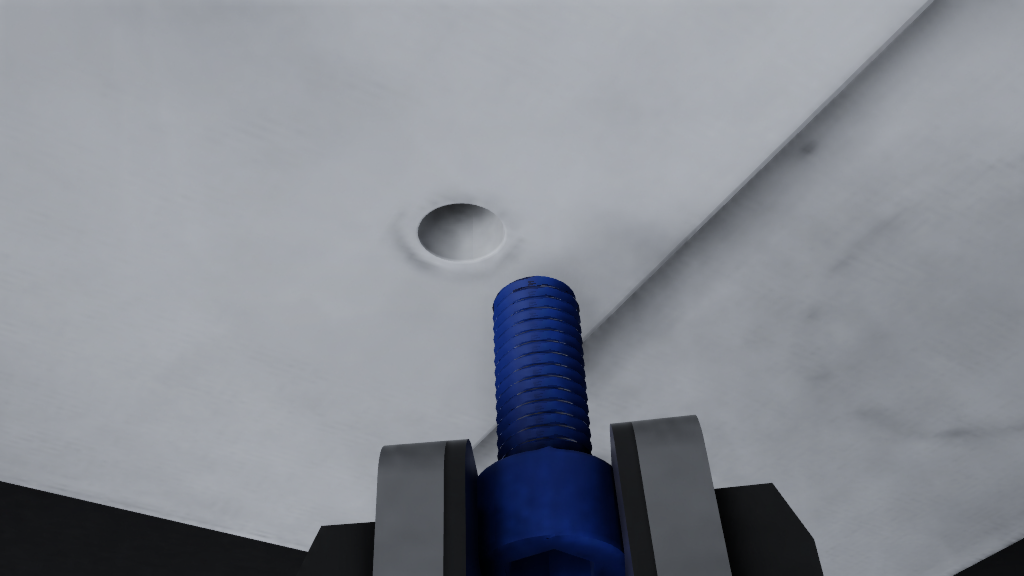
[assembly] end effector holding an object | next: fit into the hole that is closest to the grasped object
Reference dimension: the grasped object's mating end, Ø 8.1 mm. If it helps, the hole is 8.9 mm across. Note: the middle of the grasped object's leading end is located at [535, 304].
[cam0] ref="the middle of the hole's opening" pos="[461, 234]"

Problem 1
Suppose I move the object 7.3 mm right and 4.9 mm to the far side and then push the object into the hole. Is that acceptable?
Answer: Not yet. That move goes the wrong way. Move the object 7.3 mm left and 4.9 mm to the far side. Then slide it straight in.
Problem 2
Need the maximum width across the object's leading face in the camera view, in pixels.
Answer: 86
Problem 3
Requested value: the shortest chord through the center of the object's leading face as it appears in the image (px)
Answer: 55
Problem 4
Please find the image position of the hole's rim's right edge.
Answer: [504, 233]
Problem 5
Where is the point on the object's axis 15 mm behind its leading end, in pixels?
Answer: [543, 437]
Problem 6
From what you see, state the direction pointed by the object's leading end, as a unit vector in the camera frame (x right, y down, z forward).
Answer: [-0.03, -0.76, 0.65]
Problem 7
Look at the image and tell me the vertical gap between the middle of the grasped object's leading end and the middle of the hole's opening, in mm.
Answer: 13.6
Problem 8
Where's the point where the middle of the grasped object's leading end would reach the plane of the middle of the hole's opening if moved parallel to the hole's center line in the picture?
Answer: [531, 201]
